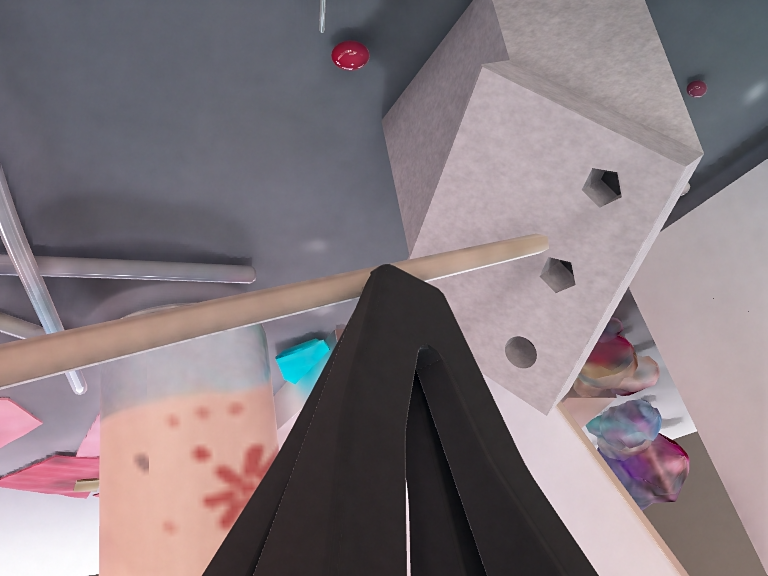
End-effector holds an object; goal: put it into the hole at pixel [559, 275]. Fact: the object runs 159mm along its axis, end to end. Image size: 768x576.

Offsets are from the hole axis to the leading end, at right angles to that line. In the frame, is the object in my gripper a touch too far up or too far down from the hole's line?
up
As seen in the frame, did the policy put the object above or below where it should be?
Above
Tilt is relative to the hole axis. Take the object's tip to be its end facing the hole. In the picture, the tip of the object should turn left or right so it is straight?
left
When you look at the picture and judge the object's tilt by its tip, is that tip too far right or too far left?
The tip is too far right.
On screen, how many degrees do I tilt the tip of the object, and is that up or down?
8°, up
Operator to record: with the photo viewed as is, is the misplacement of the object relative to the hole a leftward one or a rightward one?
Leftward
